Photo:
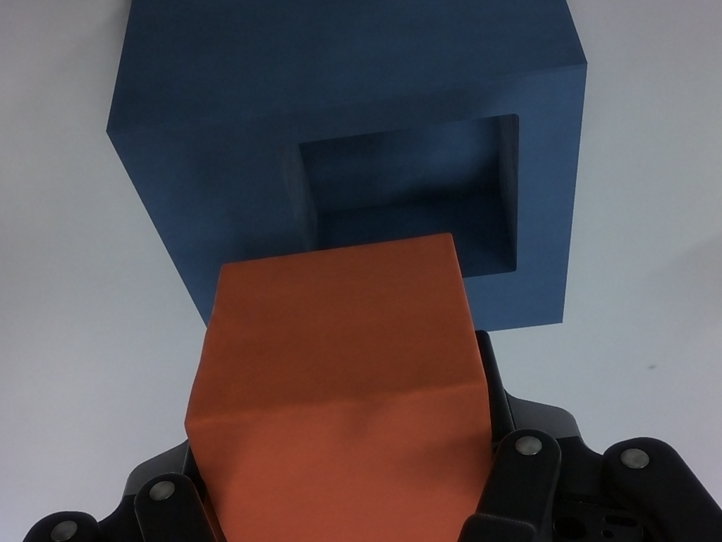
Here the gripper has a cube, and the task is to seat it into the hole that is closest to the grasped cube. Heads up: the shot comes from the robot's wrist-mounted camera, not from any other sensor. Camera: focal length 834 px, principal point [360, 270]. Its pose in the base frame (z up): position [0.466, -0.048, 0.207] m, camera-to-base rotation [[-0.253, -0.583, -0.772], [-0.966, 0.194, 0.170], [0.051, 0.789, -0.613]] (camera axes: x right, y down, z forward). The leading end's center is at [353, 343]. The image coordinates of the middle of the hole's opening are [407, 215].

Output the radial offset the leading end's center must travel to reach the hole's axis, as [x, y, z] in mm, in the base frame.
[16.9, -21.0, 0.0]
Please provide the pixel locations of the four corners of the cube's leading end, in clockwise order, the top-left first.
[220, 262], [451, 230], [470, 414], [269, 440]
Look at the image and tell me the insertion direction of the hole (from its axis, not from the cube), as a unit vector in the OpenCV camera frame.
[-0.05, -0.79, 0.61]
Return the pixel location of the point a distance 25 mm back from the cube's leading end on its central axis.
[355, 404]
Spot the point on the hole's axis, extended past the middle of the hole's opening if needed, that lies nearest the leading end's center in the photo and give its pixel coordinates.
[416, 294]
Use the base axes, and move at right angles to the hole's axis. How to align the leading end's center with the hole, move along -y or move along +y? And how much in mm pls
-y, 21 mm
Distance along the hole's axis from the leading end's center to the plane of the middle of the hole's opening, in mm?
27 mm
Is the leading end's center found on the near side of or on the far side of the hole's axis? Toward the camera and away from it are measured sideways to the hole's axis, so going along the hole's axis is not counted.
Far side
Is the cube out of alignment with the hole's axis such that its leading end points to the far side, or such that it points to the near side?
Far side
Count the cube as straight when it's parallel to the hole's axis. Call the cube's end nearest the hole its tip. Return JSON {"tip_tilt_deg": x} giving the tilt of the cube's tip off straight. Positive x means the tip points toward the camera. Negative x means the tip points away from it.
{"tip_tilt_deg": -20.3}
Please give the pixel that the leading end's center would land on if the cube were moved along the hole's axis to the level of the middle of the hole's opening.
[349, 266]
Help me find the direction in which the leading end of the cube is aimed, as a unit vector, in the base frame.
[-0.34, 0.07, -0.94]
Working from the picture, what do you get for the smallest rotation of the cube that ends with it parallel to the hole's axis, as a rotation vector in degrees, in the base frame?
[-4, -20, 0]
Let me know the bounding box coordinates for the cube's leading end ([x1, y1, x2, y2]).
[220, 230, 470, 440]
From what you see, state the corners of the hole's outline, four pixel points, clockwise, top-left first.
[273, 146], [519, 112], [516, 271], [319, 295]
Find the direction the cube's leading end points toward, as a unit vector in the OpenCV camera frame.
[-0.03, -0.53, 0.85]
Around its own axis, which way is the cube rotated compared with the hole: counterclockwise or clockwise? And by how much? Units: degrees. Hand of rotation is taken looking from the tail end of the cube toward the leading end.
Clockwise, 0.3°
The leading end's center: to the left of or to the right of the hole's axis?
Left
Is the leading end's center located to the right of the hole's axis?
No
